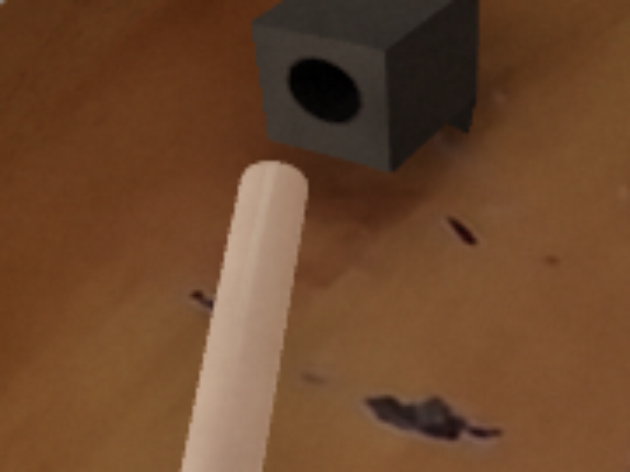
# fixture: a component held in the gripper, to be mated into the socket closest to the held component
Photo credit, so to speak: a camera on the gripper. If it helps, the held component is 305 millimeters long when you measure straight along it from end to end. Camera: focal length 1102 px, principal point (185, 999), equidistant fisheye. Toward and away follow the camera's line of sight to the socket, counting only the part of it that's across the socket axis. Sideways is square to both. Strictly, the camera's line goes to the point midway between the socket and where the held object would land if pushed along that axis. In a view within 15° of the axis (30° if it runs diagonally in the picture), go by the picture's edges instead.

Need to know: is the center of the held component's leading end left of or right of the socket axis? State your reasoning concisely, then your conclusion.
Leading end at (274, 183), socket at (323, 90)
Gap along the axis ≈ 29.4 mm
Pushed straight in, it lands at (363, 107)
Its miss has a component of 37.7 px right
Scale that way ≈ 5.5 px/mm
Offset = 37.7 / 5.5 = 6.9 mm
Answer: right
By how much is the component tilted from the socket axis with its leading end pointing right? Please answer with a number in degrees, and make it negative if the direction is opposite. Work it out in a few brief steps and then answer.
Leading end at (274, 183)
50 mm back along its center line: (241, 416)
If it were straight, that would be at (87, 363)
The difference has a component of 142.9 px right
At about 6.91 px/mm, that's 142.9 / 6.91 = 20.7 mm
Its tail end leans asin(20.7 / 50) = 24° that way, so its leading end points left
Answer: -24
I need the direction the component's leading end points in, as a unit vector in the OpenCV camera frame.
[0.13, -0.99, 0.07]
